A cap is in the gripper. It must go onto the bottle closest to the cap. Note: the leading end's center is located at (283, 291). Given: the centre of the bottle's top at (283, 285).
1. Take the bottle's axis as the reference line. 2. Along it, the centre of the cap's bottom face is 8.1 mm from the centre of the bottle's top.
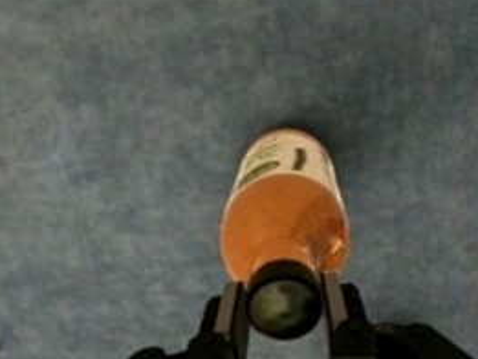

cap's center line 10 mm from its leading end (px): (283, 304)
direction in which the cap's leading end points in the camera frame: [0.03, -0.43, 0.90]
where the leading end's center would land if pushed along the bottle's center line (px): (284, 281)
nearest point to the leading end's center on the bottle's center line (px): (282, 294)

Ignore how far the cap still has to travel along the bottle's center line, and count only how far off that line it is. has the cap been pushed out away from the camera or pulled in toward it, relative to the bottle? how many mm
pulled in toward the camera, 2 mm

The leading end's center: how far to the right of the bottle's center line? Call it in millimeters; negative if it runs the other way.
0
